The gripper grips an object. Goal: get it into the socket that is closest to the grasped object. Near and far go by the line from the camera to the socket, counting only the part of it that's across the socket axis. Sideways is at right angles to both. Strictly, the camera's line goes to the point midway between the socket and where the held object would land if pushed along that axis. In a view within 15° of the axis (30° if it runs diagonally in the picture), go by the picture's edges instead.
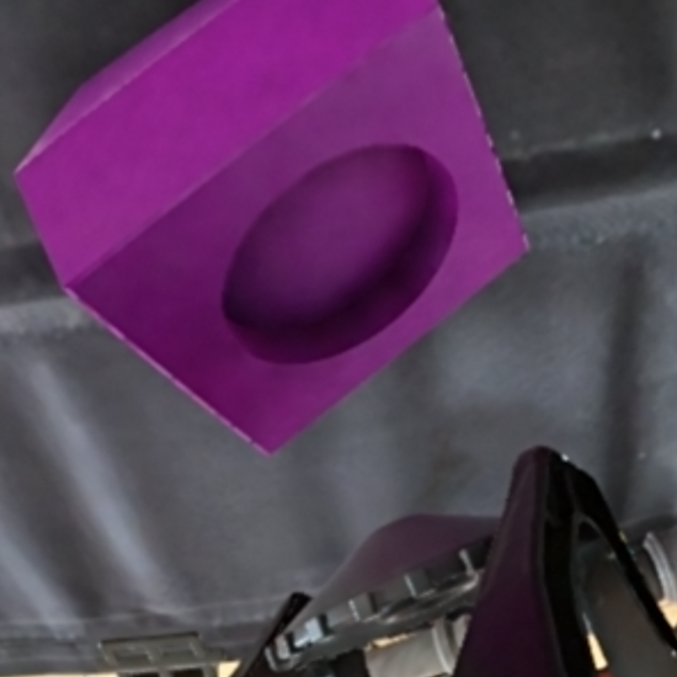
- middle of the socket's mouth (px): (347, 261)
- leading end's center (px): (395, 527)
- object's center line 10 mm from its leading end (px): (419, 582)
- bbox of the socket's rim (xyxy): [222, 143, 458, 364]
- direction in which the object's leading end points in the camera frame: [-0.39, -0.77, 0.51]
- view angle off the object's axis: 79°
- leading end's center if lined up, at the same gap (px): (459, 391)
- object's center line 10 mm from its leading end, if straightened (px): (429, 573)
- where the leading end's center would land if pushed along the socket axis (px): (303, 401)

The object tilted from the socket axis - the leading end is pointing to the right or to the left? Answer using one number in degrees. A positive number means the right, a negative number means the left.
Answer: +13

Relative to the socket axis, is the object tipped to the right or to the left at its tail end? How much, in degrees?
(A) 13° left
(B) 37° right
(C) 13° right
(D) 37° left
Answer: A

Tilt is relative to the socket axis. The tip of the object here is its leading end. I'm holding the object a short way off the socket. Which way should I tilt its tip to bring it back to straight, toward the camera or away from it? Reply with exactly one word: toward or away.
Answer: away

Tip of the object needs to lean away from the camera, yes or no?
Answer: Yes

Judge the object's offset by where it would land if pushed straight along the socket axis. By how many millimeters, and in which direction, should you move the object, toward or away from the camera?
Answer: 24.7 mm toward the camera

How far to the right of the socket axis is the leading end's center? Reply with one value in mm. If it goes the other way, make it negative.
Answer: -20.3
